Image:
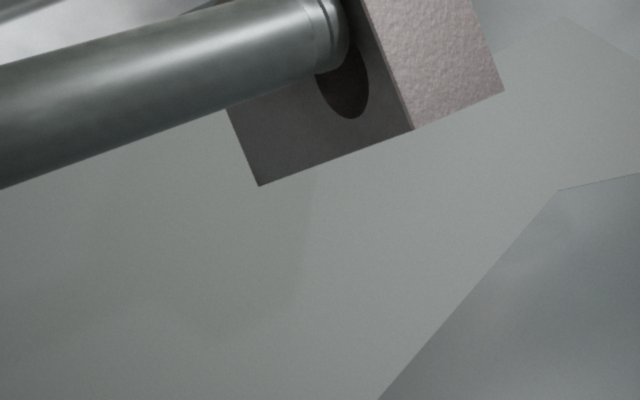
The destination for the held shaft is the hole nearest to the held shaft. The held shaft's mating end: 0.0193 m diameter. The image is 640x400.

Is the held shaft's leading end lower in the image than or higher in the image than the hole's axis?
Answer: Higher
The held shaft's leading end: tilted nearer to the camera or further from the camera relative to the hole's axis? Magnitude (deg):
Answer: Further, 1°
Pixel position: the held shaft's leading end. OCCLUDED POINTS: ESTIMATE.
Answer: (324, 24)
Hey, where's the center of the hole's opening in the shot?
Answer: (338, 72)
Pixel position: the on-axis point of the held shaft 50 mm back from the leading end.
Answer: (101, 95)
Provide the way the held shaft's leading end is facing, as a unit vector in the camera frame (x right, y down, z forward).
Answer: [0.81, -0.38, 0.44]
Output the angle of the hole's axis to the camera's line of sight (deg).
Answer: 58°
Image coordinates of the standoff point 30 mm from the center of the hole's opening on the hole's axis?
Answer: (218, 114)
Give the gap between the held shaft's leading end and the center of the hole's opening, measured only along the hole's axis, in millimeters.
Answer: 0.3 mm
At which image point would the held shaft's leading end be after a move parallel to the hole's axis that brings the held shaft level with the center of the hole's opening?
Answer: (325, 24)
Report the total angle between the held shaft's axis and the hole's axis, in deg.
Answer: 1°
